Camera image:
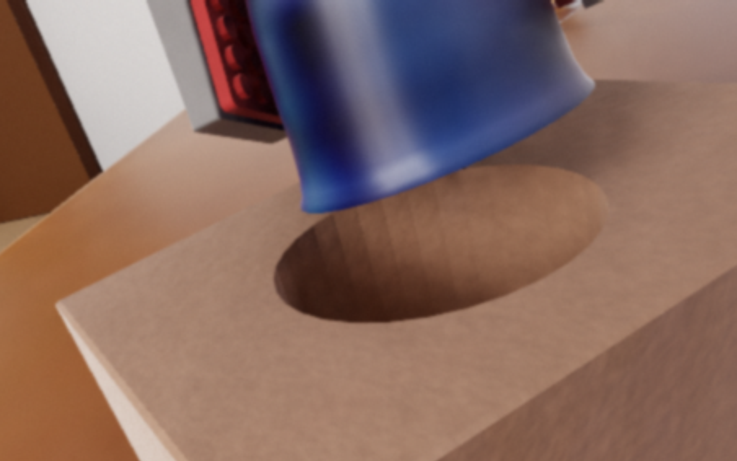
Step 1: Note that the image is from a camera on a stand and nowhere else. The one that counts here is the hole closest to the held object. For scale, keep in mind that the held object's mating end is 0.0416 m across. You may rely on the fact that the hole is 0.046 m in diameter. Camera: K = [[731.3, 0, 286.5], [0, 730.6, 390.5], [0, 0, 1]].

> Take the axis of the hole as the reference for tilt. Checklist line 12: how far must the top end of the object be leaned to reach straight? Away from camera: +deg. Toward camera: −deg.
-8°
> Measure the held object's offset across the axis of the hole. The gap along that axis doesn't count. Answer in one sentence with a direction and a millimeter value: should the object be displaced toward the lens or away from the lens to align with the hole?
It should be displaced 6.5 mm toward the lens.
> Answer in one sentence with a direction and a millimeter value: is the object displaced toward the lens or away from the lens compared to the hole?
It is displaced 6.5 mm away from the lens.
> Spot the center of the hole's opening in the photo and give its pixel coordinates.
(429, 233)
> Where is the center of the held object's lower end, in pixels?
(437, 145)
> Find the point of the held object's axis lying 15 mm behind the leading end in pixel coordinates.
(399, 36)
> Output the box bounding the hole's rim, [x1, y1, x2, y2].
[274, 164, 607, 322]
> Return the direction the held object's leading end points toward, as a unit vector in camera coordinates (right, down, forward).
[0.41, 0.83, 0.38]
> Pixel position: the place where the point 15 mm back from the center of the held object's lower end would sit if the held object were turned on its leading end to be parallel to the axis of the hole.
(415, 31)
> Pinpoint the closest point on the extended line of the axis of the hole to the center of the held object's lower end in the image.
(415, 166)
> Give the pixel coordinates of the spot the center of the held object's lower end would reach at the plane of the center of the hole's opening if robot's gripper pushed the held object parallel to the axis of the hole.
(449, 210)
